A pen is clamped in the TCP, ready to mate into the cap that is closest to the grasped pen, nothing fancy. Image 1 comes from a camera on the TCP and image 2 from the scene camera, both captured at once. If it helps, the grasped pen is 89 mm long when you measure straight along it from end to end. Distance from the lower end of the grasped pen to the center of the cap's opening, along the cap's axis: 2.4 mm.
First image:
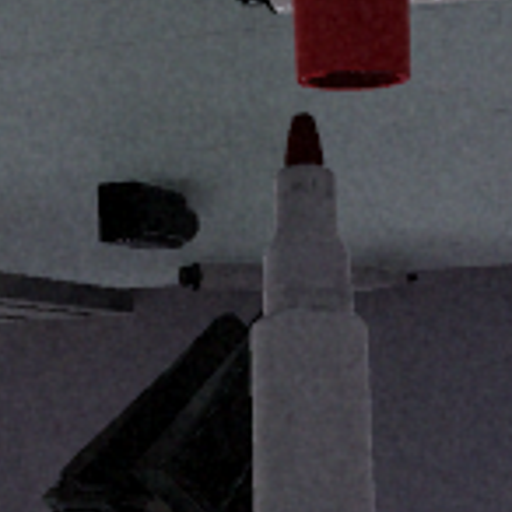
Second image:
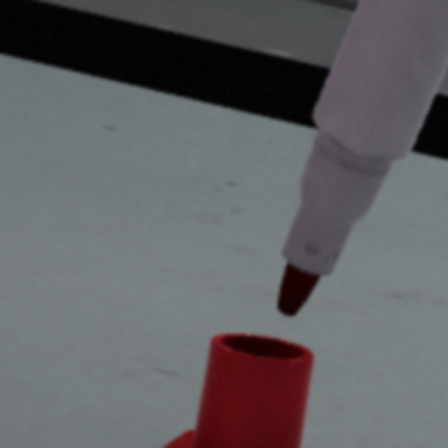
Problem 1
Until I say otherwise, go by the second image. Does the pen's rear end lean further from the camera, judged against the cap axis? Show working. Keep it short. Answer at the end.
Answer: If it were straight, the pen would be seen about 78° from end-on
It's seen about 67° from end-on
Its rear end leans 78 - 67 = 11° nearer to the camera, so its leading end points further from the camera
Final answer: no

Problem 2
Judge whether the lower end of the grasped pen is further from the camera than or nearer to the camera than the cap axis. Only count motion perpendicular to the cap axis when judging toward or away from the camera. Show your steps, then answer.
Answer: The second image: leading end at (285, 312), cap at (262, 347)
The first image: leading end at (302, 116), cap at (353, 80)
Let g be the gap along the axis, d the offset away from the second image's camera, and s the offset to the right in the second image
s ≈ 1.5 mm
In the second image it looks 3.3 mm out along the axis: 0.98 g + 0.22 d = 3.3
In the first image it looks -4.2 mm across the axis (right is positive): -0.75 d - 0.66 s = -4.2
Solving: g = 2.4 mm, d = 4.3 mm
Final answer: further

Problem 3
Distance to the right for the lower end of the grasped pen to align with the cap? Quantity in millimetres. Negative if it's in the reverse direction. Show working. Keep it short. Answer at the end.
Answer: Leading end at (285, 312), cap at (262, 347)
Gap along the axis ≈ 2.4 mm
Pushed straight in, it lands at (281, 339)
Its miss has a component of 17.2 px to the right
Scale that way ≈ 11.39 px/mm
Offset = 17.2 / 11.39 = 1.5 mm
Final answer: -1.5

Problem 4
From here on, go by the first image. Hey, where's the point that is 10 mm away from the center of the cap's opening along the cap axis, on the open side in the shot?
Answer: (358, 205)

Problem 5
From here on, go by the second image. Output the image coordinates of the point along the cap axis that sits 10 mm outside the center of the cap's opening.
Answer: (280, 236)

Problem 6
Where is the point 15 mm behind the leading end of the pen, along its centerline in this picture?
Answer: (347, 165)

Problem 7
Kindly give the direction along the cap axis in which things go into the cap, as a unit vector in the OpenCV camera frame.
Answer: [-0.16, 0.96, 0.24]

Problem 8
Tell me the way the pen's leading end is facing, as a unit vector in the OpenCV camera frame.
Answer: [-0.36, 0.84, 0.41]

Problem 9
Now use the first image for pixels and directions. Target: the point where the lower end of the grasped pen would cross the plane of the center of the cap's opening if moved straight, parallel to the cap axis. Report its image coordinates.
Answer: (301, 85)
